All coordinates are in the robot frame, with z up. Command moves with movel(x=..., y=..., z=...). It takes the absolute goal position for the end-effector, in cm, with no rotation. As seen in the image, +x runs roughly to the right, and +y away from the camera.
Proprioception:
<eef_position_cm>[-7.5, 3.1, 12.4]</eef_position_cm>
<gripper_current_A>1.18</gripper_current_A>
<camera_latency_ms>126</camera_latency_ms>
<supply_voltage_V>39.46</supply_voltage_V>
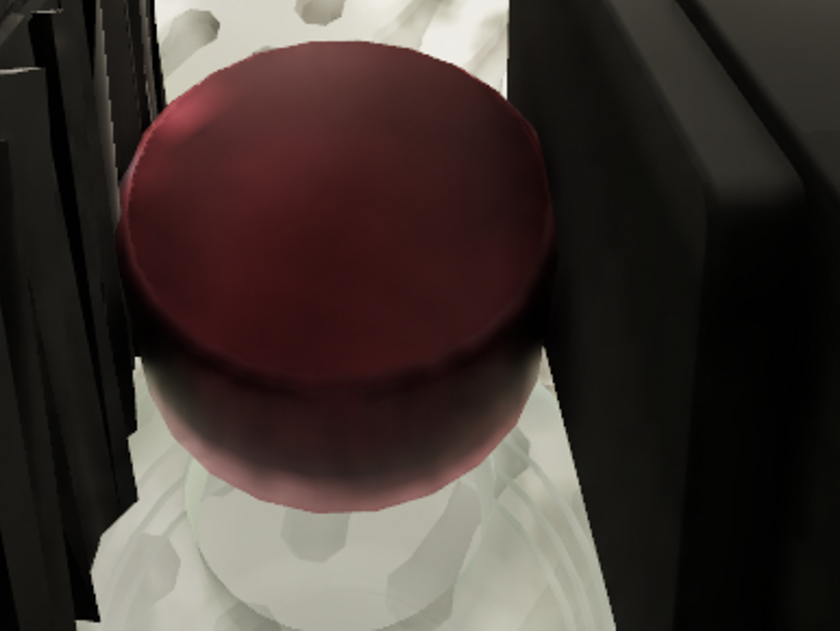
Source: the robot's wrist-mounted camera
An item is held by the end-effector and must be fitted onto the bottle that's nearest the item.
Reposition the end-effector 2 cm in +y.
movel(x=-7.5, y=5.1, z=12.4)
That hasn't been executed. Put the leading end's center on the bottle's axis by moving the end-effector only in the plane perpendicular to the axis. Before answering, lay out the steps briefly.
Now at [-7.5, 3.1, 12.4]
Move by [0.0, -0.4, 0.0]
x: -7.5 + 0.0 = -7.5
y: 3.1 - 0.4 = 2.7
z: 12.4 + 0.0 = 12.4
So: movel(x=-7.5, y=2.7, z=12.4)
